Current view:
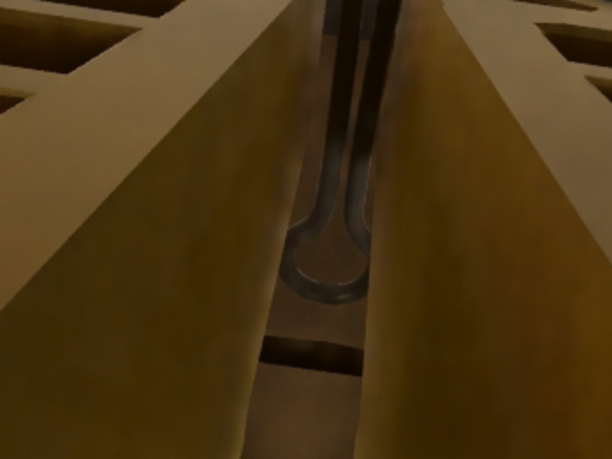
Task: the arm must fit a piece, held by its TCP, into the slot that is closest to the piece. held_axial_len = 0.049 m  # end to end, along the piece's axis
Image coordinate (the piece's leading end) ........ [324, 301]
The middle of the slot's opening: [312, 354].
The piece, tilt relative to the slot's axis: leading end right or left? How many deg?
Left, 1°

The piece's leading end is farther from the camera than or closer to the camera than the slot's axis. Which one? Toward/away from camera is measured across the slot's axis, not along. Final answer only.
Closer

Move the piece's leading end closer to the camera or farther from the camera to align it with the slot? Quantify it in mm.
Farther, 3 mm
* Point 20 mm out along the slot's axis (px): [339, 155]
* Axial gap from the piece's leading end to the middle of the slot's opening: 9 mm
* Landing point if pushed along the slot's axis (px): [313, 382]
